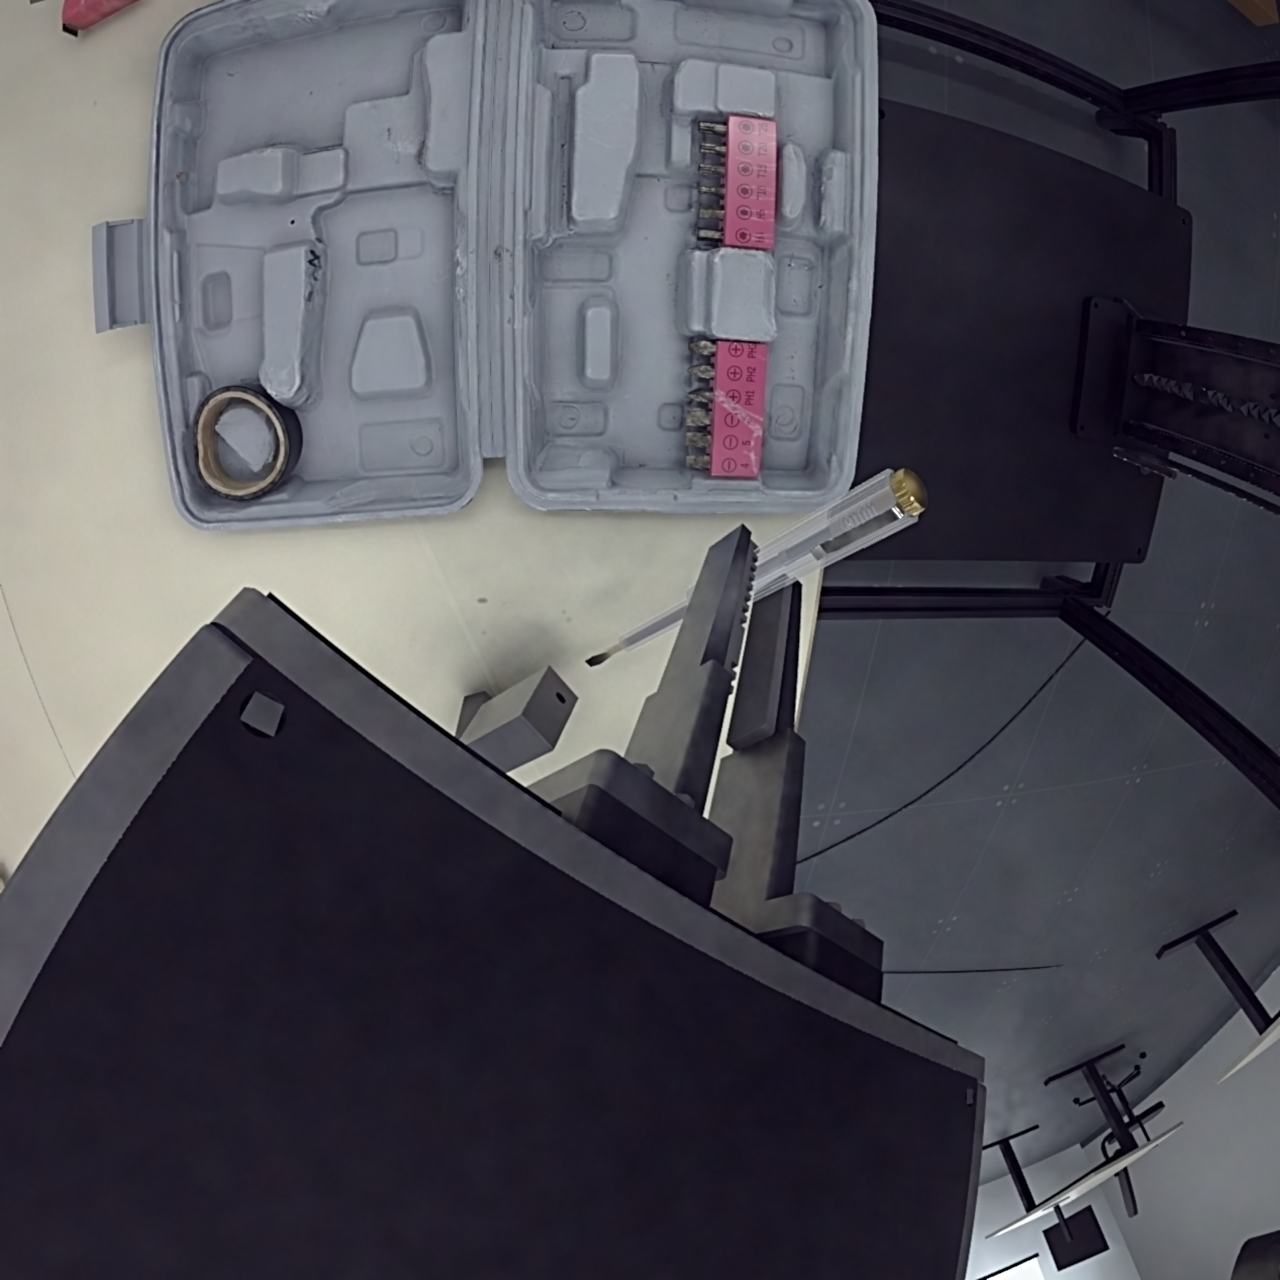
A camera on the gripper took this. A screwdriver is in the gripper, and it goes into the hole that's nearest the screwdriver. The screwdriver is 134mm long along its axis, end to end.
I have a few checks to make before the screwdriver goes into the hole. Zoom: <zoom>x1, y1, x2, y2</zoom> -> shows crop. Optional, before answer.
<zoom>510, 590, 680, 760</zoom>
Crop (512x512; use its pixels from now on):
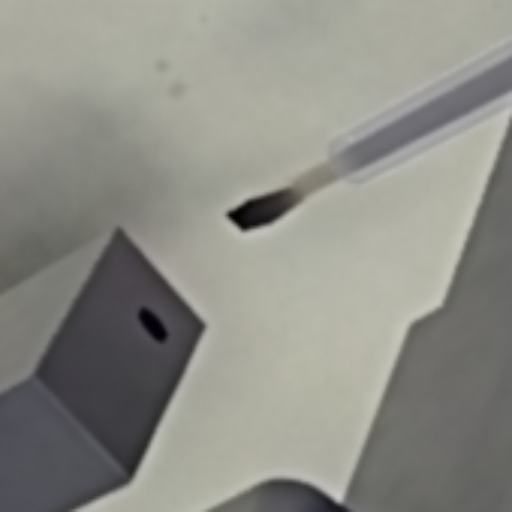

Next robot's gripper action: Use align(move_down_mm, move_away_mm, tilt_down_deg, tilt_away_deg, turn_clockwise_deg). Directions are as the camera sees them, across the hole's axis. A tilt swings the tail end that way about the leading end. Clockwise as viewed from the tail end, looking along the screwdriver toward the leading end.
align(5.9, -2.7, -1, 19, 0)
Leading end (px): (234, 222)
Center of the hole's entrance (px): (152, 325)
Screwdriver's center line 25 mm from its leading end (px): (359, 155)
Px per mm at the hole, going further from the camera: 4.9
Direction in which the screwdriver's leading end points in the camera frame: [-0.60, 0.32, 0.74]
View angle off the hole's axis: 53°
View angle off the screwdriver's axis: 38°
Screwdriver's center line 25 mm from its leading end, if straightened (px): (398, 129)
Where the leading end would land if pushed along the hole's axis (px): (140, 276)
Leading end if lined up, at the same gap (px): (248, 272)
